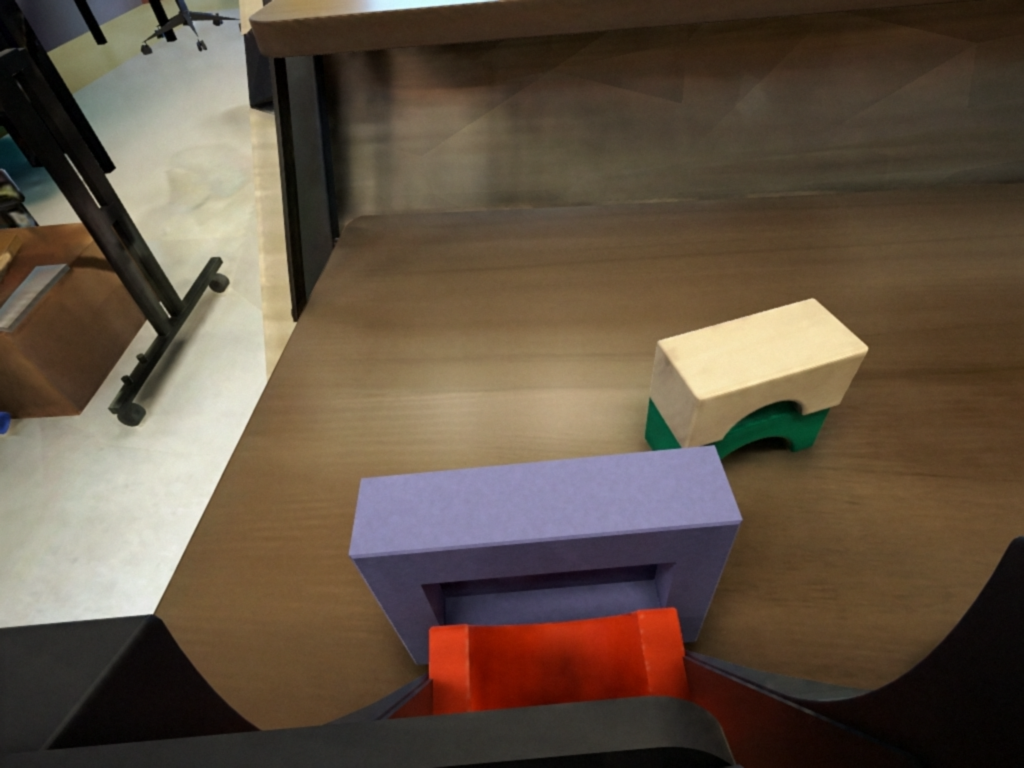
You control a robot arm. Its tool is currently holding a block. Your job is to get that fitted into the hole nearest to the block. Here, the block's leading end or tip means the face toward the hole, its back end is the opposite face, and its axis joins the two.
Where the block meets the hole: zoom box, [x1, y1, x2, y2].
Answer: [290, 288, 770, 768]
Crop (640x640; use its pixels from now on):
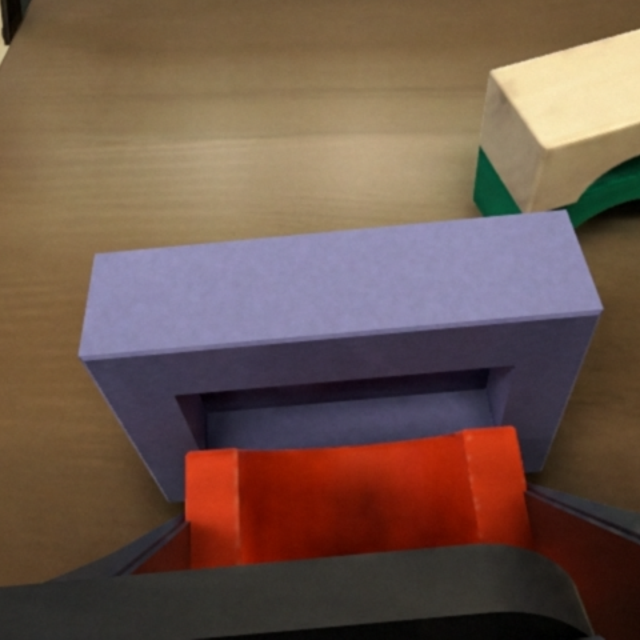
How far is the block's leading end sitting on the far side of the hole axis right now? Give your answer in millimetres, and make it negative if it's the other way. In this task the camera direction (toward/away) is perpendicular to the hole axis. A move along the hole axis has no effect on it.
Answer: -2.1
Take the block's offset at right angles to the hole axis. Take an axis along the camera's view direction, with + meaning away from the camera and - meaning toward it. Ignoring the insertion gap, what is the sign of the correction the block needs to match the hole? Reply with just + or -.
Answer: +
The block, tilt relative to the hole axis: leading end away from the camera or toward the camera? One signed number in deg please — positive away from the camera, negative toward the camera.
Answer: -17.1
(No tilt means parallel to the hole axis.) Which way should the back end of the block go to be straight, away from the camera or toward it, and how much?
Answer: Toward the camera, 17.1 degrees.
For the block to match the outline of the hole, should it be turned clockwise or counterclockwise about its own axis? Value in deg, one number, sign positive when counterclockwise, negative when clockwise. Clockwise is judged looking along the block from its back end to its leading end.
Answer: 1.4
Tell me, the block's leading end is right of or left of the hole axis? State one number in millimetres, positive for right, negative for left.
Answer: -0.2
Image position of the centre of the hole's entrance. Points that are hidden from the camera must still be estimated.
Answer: [347, 418]
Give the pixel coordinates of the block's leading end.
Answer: [348, 443]
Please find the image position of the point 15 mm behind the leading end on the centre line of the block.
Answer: [356, 530]
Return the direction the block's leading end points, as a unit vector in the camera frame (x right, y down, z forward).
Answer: [-0.06, -0.89, 0.46]
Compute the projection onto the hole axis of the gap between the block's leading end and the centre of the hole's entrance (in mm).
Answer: 6.0 mm
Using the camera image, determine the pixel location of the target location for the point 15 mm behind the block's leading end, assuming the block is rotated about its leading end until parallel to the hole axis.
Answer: [356, 526]
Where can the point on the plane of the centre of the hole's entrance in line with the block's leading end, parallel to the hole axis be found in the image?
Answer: [345, 413]
